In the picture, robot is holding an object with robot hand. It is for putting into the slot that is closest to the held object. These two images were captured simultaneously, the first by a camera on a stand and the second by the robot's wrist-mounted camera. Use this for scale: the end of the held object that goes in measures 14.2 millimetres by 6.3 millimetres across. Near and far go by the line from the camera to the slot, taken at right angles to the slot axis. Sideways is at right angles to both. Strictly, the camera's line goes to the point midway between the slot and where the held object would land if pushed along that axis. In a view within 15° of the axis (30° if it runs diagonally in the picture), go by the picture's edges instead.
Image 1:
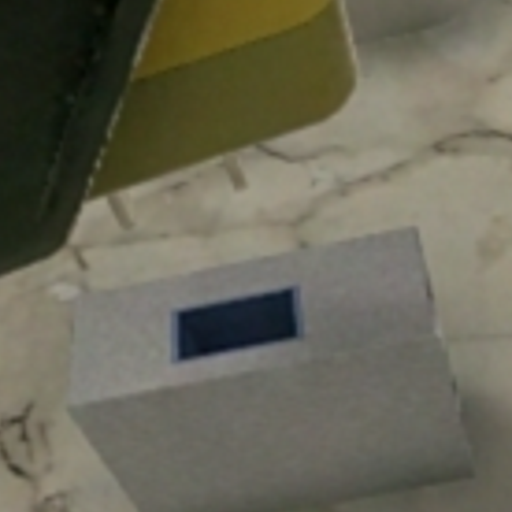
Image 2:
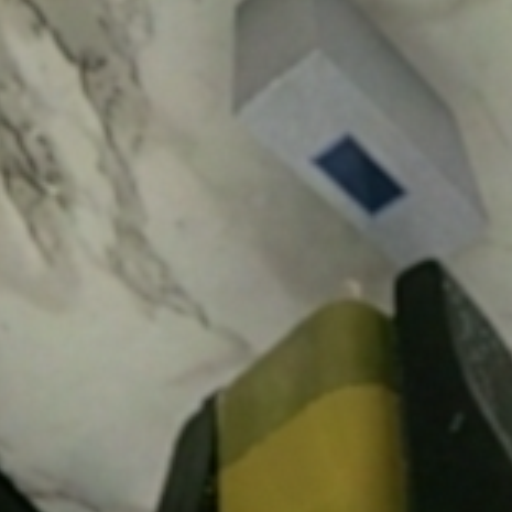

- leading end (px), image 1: [184, 198]
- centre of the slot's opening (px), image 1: [235, 324]
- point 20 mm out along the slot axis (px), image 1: [190, 227]
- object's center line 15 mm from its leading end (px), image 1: [143, 104]
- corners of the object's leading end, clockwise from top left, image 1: [118, 201], [240, 160], [251, 194], [125, 237]
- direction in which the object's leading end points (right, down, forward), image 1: [0.21, 0.70, 0.69]
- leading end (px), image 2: [377, 305]
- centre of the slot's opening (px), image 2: [360, 177]
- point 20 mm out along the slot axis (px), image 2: [375, 262]
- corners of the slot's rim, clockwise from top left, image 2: [311, 161], [349, 135], [407, 192], [371, 216]
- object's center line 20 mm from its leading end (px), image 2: [396, 422]
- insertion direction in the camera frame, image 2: [-0.12, -0.72, 0.68]
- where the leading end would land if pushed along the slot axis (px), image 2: [357, 186]
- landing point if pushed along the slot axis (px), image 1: [245, 332]
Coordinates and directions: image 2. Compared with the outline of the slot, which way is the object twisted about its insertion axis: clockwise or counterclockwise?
It's twisted counterclockwise.
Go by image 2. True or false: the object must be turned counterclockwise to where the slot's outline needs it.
False
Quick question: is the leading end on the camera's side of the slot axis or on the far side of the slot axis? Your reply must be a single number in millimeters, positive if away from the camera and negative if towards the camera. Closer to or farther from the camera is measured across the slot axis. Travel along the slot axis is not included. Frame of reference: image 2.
+1.8
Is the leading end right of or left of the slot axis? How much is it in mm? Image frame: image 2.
left, 0.7 mm
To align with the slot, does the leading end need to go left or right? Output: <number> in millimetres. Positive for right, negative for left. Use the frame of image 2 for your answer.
+0.7
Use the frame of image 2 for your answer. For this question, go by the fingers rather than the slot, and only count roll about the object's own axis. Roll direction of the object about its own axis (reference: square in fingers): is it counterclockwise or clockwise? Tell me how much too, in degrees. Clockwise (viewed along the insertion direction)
counterclockwise, 9°
